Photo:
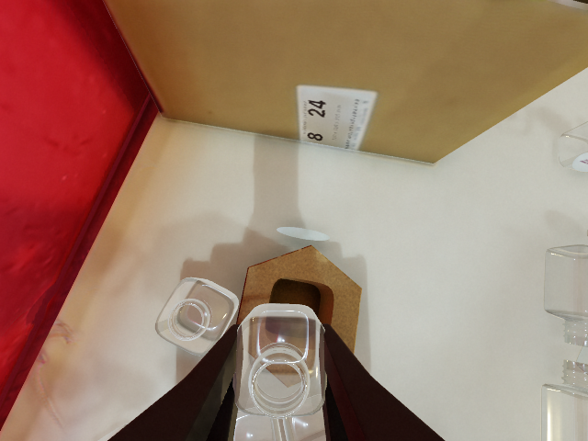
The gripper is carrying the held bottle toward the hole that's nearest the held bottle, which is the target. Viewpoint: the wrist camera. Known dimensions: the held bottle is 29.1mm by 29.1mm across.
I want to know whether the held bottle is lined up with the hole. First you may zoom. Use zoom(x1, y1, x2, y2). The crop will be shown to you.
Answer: zoom(180, 230, 390, 440)
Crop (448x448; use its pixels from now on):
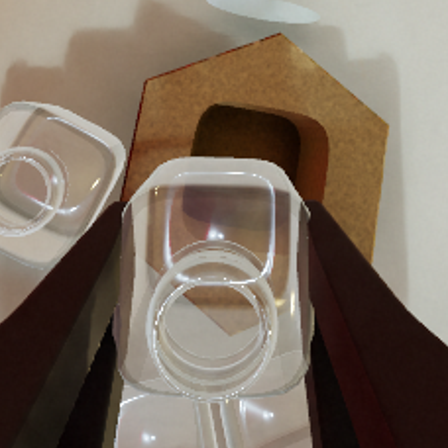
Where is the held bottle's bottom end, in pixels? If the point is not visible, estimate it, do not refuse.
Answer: (218, 228)
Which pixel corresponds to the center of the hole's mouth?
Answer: (257, 177)
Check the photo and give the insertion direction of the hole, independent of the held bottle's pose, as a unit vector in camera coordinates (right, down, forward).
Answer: [-0.12, 0.21, 0.97]
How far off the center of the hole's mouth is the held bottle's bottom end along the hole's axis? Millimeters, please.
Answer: Unclear from nearly end-on: roughly 0 to 11 mm. A look from the side would help.
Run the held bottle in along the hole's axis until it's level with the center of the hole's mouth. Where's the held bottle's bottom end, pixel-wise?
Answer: (217, 225)
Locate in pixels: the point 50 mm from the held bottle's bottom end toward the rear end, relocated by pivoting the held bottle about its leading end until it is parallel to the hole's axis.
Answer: (251, 290)
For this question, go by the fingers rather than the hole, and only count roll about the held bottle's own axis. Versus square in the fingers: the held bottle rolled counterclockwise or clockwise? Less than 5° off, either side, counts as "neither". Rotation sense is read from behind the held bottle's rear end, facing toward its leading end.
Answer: neither
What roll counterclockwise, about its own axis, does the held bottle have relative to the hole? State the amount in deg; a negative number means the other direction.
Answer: 9
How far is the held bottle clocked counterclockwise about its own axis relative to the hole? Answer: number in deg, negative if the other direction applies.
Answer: 9
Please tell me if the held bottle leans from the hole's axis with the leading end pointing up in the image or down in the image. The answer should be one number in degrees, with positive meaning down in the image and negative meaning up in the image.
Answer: -3
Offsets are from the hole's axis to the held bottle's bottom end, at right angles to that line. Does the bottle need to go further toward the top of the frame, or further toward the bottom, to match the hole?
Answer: Further toward the top
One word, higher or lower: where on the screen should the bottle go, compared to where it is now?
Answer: higher
